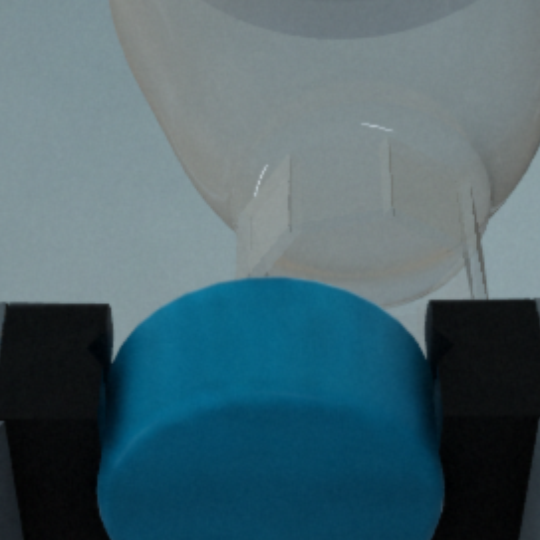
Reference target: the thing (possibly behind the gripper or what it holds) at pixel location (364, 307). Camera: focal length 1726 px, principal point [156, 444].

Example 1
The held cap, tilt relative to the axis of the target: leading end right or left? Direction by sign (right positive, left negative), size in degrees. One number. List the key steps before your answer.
Leading end at [269, 391]
10 mm back along its center line: [269, 471]
If it were straight, that would be at [267, 469]
The difference has a component of 1.7 px right
At about 11.03 px/mm, that's 1.7 / 11.03 = 0.2 mm
Its back end leans asin(0.2 / 10) = 1° that way, so its leading end points left
Answer: -1

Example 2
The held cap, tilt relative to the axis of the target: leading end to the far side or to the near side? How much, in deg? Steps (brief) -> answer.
If it were straight, the held cap would be seen about 45° from end-on
It's seen about 46° from end-on
Its back end leans 46 - 45 = 1° to the far side, so its leading end points to the near side
Answer: near side, 1°
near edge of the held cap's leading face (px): [264, 270]
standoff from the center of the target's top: 12.2 mm
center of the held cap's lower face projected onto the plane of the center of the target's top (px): [270, 305]
